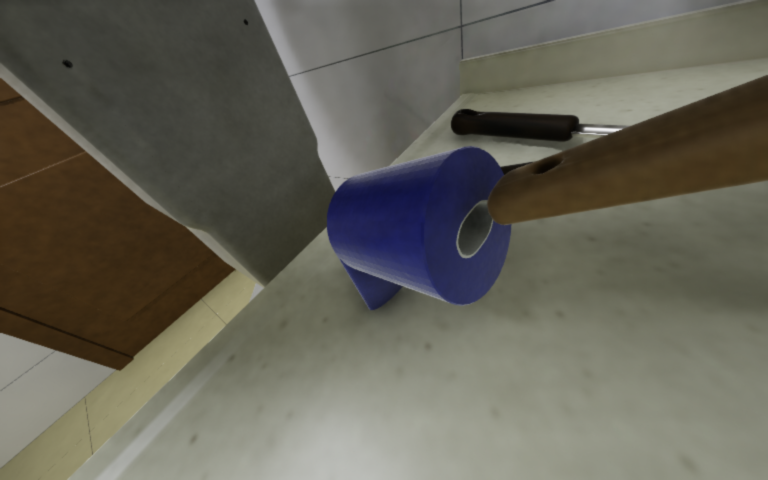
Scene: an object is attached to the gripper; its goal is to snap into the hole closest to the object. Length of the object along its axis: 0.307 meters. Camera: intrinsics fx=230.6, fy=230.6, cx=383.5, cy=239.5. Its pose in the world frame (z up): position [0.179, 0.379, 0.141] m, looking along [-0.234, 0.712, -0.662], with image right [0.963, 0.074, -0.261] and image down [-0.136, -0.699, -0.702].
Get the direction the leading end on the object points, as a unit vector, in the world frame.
[-0.74, 0.46, -0.48]
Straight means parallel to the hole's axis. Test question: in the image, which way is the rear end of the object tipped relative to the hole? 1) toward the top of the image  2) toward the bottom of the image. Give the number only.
1
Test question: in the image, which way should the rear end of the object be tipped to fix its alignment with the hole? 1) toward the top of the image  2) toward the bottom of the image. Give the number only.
2
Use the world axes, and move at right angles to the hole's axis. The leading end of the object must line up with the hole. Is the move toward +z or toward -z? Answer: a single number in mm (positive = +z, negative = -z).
-8.4
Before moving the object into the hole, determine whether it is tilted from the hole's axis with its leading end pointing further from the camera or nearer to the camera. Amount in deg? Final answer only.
further, 3°
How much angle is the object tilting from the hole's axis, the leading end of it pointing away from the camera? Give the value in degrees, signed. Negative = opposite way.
3
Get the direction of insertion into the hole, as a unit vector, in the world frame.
[-0.76, 0.57, -0.30]
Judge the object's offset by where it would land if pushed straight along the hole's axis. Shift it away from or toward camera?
Away
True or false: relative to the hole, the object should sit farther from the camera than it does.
True
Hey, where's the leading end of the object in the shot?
[495, 200]
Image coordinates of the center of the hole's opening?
[476, 228]
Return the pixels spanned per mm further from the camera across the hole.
1.6
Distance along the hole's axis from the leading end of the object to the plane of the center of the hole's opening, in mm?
7.3 mm
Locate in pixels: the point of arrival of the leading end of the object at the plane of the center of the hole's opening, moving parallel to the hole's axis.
[473, 201]
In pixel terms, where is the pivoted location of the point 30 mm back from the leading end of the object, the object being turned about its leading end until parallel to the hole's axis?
[650, 192]
